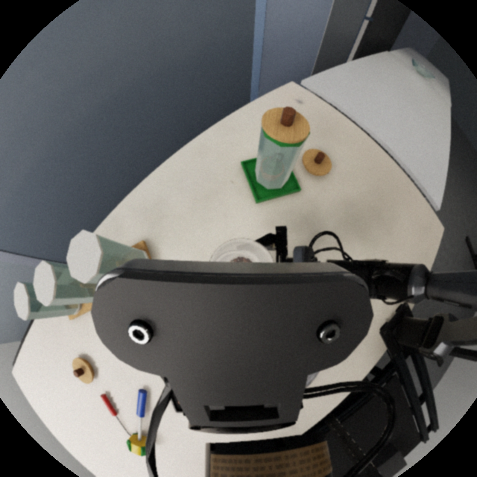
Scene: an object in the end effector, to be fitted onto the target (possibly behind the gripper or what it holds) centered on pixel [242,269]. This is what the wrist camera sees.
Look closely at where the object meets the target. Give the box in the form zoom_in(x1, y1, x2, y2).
zoom_in(190, 210, 290, 310)
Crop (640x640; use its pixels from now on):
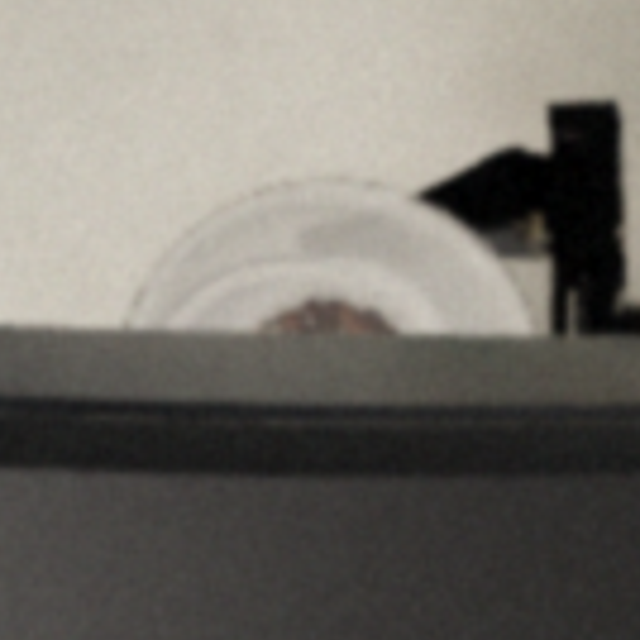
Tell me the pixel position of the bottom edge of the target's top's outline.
(337, 502)
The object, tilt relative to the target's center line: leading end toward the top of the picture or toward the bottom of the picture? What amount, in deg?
Hard to tell from this view: somewhere between 37 degrees up and 34 degrees down. A closer look or another angle would help.
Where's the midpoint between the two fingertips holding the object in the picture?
(288, 390)
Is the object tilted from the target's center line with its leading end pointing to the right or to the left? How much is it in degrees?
Hard to tell from this view: probably between 21 degrees left and 50 degrees right. I'd look again from closer, or from another side.
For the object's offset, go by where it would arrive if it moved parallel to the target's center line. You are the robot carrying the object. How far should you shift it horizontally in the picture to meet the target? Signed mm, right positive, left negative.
+8.2 mm
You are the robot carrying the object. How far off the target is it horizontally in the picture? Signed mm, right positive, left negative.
-8.2 mm
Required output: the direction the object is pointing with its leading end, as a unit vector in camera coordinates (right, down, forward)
[-0.06, 0.06, 1.00]
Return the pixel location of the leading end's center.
(286, 404)
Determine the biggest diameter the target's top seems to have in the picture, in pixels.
247 px
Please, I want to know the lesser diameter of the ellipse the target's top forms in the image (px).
240 px
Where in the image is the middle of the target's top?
(337, 378)
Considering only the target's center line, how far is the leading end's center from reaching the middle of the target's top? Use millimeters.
Hard to tell when looking along the axis: about 0 to 18 mm. A side view would help.
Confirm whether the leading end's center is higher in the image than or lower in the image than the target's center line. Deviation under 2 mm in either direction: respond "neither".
Lower
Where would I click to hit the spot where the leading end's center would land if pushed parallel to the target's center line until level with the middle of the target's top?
(288, 406)
